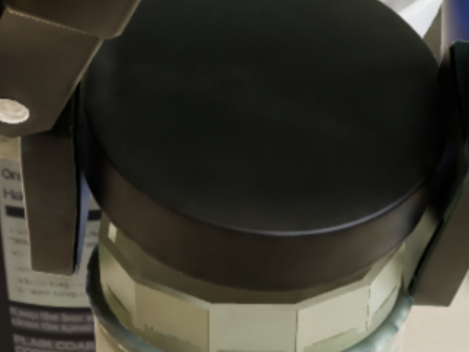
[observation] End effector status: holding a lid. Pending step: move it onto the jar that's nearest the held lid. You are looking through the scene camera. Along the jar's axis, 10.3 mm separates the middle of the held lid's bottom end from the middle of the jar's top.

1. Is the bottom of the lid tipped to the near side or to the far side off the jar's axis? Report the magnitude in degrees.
far side, 17°
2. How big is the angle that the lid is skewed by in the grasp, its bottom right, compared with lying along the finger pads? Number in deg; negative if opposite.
0
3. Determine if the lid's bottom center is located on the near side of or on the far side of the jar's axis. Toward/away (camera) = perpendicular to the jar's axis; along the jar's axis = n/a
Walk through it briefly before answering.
Bottom at [259, 144], jar at [250, 215]
Gap along the axis ≈ 10.3 mm
Pushed straight on, it lands at [257, 205]
Its miss has a component of 10.7 px to the far side
Scale that way ≈ 3.95 px/mm
Offset = 10.7 / 3.95 = 2.7 mm
Answer: far side
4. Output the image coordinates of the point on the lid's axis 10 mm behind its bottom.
[267, 95]
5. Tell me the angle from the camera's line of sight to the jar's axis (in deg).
55°
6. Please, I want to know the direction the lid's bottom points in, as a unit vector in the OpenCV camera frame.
[-0.11, 0.62, 0.78]
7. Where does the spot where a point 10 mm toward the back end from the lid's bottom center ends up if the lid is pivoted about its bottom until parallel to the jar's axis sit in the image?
[260, 81]
